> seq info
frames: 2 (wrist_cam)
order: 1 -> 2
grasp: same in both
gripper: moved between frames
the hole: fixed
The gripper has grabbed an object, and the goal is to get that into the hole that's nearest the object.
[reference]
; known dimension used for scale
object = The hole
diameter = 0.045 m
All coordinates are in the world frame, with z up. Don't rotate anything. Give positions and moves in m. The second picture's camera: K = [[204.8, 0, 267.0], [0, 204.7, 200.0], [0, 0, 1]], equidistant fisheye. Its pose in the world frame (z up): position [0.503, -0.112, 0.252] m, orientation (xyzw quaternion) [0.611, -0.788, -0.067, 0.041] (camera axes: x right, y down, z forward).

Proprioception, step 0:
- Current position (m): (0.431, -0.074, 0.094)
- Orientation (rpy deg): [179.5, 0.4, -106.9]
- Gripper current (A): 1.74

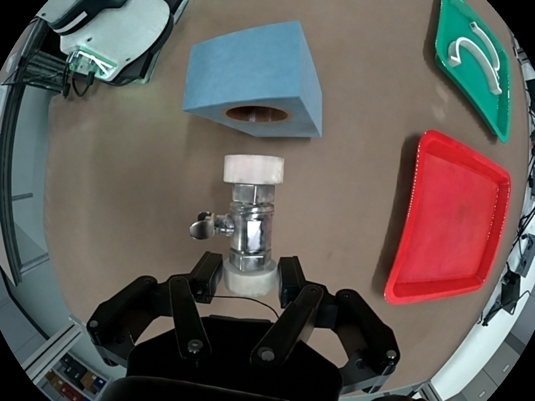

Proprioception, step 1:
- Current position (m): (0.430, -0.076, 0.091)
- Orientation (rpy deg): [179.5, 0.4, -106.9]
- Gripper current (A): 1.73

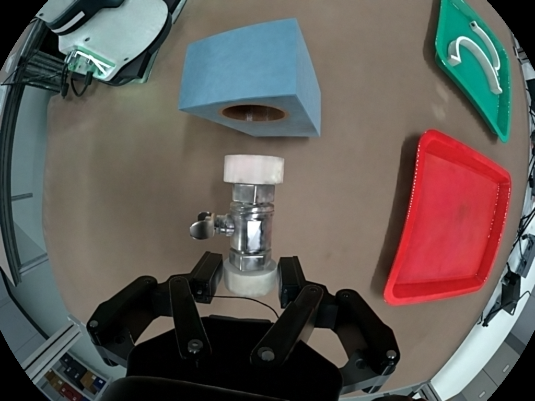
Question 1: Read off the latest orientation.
[179.5, 0.4, -106.9]
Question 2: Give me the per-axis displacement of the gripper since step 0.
(-0.001, -0.002, -0.003)
